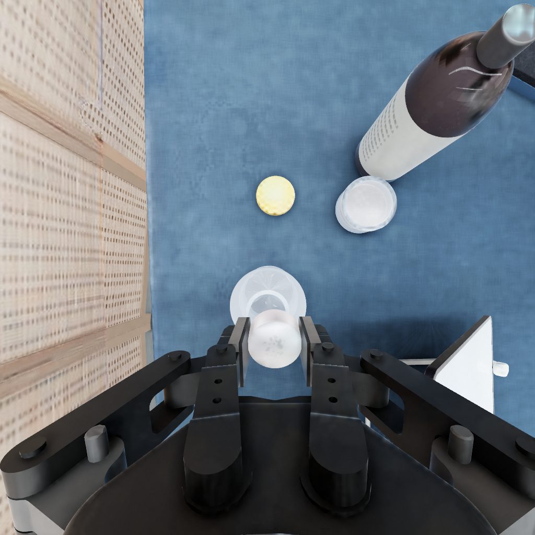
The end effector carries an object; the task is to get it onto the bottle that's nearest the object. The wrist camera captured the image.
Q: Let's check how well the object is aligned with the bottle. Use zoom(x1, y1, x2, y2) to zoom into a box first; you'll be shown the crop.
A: zoom(210, 260, 340, 390)
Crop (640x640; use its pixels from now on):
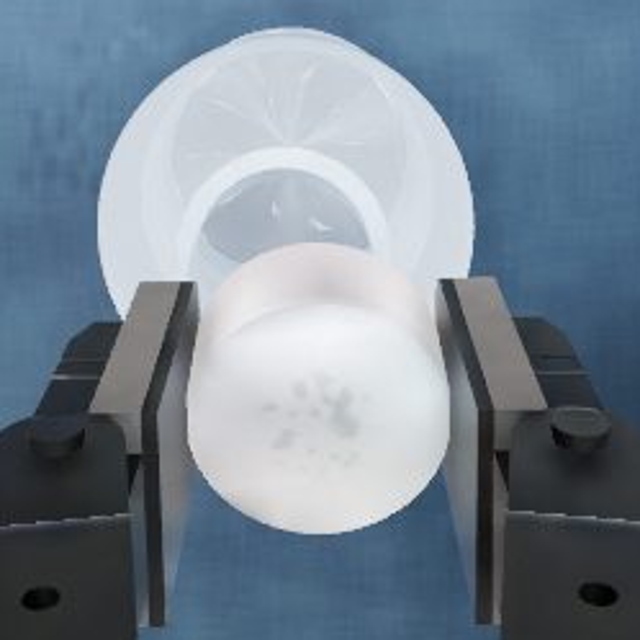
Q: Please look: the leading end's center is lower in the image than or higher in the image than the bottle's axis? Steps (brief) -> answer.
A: Leading end at [316, 354], bottle at [283, 255]
Gap along the axis ≈ 26.4 mm
Pushed straight on, it lands at [314, 304]
Its miss has a component of 48.7 px toward the bottom of the picture
Scale that way ≈ 6.99 px/mm
Offset = 48.7 / 6.99 = 7.0 mm
Answer: Lower
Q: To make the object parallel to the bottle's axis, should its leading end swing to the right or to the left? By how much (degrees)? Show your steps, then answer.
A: Leading end at [316, 354]
10 mm back along its center line: [317, 399]
If it were straight, that would be at [318, 377]
The difference has a component of 0.2 px to the left
At about 8.7 px/mm, that's 0.2 / 8.7 = 0.0 mm
Its rear end leans asin(0.0 / 10) = 0° that way
Answer: 0°
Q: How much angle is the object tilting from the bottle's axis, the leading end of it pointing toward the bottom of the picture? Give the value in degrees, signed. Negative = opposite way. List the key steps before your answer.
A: Leading end at [316, 354]
10 mm back along its center line: [317, 399]
If it were straight, that would be at [318, 377]
The difference has a component of 22.6 px toward the bottom of the picture
At about 8.68 px/mm, that's 22.6 / 8.68 = 2.6 mm
Its rear end leans asin(2.6 / 10) = 15° that way, so its leading end points toward the top of the picture
Answer: -15
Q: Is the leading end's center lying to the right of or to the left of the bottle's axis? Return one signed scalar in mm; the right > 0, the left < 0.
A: 4.4
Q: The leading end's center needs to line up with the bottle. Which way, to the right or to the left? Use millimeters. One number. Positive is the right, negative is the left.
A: -4.4
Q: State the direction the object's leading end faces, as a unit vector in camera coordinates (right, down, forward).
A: [0.01, -0.28, 0.96]
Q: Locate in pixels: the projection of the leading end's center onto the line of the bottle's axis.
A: [280, 297]
